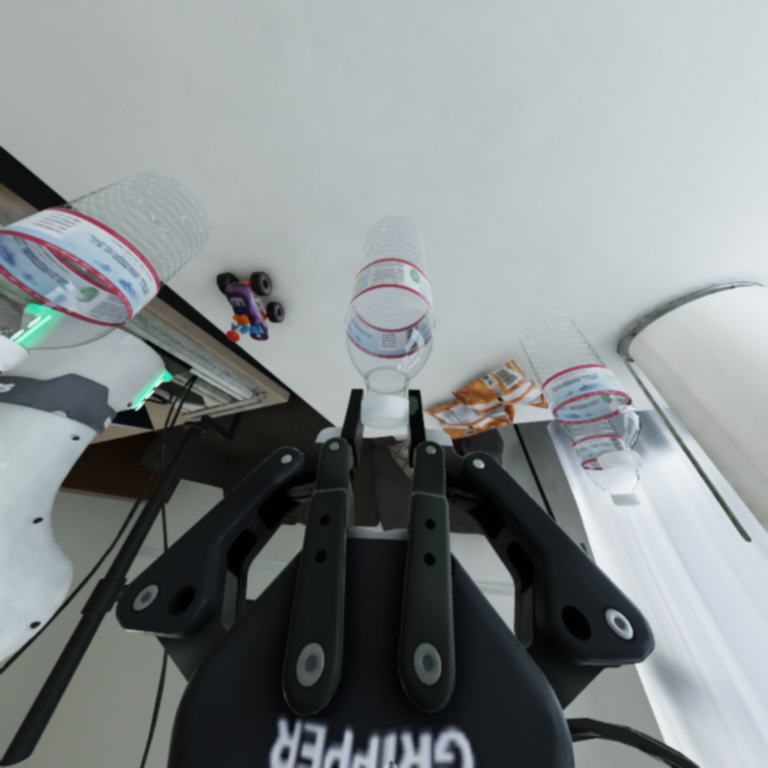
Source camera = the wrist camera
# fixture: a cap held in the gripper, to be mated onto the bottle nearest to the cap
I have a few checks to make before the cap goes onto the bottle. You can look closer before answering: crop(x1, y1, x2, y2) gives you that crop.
crop(340, 370, 440, 470)
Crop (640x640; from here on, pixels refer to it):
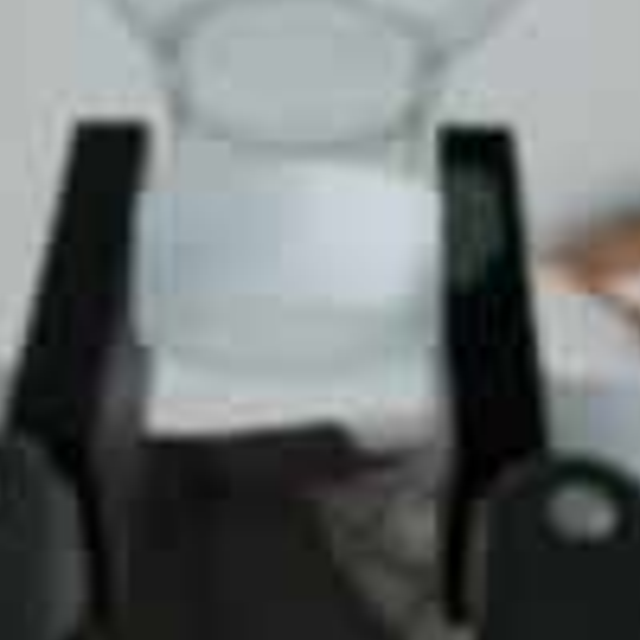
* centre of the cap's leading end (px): [292, 215]
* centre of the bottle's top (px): [294, 170]
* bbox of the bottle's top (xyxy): [168, 97, 420, 234]
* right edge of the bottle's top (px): [421, 177]
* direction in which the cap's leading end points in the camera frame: [0.04, -0.91, 0.41]
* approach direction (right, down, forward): [0.05, -0.81, 0.58]
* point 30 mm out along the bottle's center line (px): [276, 500]
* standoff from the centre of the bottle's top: 0.003 m
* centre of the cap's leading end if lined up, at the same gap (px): [292, 202]
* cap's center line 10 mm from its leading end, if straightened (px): [287, 317]
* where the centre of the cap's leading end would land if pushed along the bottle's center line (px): [294, 184]
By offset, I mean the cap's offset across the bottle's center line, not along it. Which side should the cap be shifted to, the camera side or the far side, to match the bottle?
The camera side, 2 mm.
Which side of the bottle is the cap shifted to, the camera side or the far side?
The far side, 2 mm.
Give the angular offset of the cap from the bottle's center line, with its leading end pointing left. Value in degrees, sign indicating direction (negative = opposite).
0.8
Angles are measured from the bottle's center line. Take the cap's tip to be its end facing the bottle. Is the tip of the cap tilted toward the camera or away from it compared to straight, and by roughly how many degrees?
Toward the camera, 11.4°
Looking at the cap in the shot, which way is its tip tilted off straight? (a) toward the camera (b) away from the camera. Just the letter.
a
